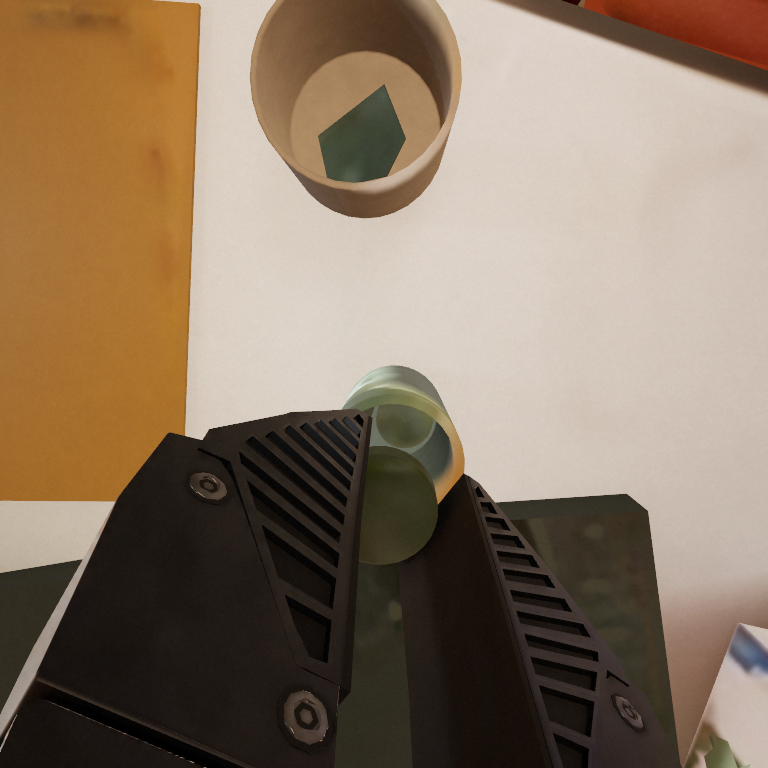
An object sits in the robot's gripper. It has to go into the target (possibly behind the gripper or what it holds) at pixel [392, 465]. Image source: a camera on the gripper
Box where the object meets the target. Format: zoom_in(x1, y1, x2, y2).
zoom_in(230, 350, 510, 630)
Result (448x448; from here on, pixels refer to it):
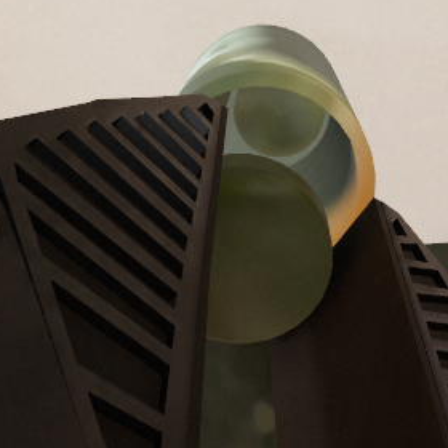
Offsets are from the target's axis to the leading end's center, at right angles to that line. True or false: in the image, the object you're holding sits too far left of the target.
True
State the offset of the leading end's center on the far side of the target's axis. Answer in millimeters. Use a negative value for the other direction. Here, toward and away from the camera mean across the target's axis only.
3.1
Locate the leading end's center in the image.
(240, 238)
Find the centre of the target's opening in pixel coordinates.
(260, 184)
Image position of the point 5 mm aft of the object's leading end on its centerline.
(238, 252)
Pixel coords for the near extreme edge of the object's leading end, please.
(244, 152)
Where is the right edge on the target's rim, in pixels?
(361, 190)
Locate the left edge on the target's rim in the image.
(160, 178)
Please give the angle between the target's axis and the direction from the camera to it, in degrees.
18°
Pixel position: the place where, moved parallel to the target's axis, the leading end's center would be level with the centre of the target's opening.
(243, 201)
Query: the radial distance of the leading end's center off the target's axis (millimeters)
4.0 mm
